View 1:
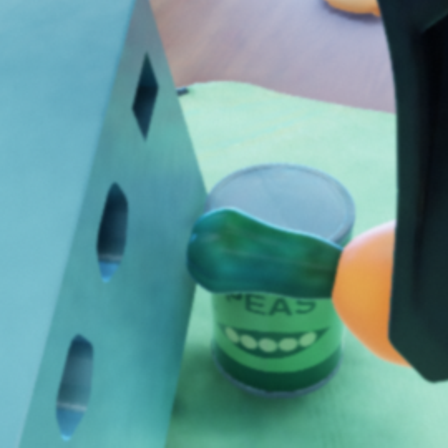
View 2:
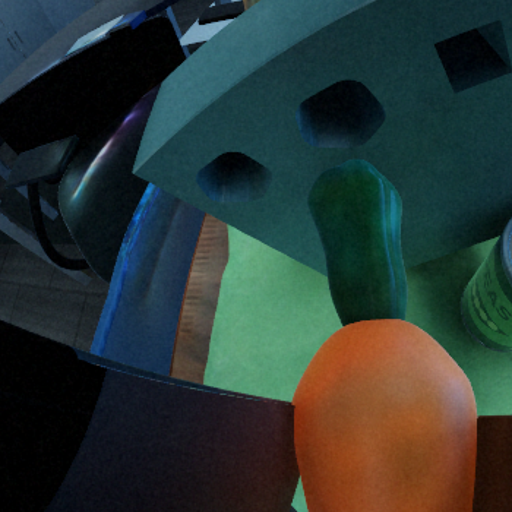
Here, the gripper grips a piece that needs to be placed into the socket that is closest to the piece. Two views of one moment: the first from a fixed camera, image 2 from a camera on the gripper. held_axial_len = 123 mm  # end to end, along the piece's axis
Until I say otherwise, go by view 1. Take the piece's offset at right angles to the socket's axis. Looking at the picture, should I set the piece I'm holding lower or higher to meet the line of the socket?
higher

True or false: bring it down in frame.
False

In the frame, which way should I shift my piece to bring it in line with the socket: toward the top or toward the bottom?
top

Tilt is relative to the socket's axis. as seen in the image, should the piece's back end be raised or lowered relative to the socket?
it should be raised.

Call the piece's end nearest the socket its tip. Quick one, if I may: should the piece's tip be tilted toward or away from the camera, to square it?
Away

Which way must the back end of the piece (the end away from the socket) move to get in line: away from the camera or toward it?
Toward it
